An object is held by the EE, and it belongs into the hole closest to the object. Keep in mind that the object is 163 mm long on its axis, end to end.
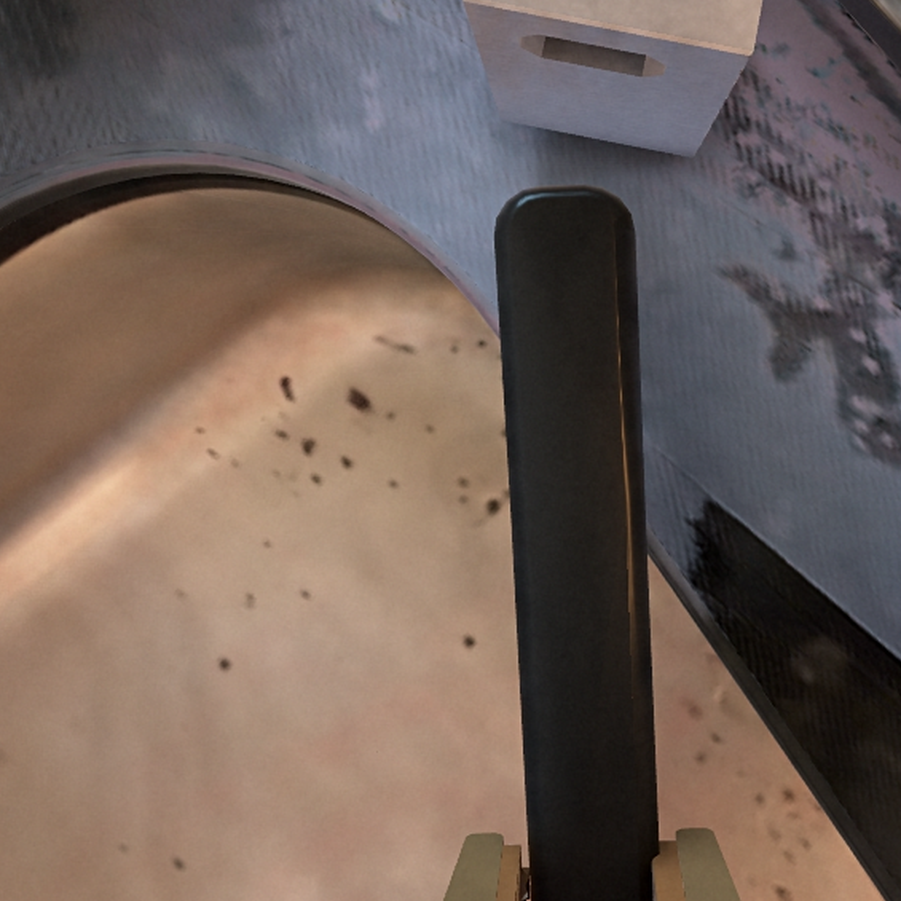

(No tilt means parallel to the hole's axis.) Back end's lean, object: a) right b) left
a
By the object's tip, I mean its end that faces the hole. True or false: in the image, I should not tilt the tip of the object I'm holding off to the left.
True
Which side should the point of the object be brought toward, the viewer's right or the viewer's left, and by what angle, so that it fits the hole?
The viewer's right, 14°
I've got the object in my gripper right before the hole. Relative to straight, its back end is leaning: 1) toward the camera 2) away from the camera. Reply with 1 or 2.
1
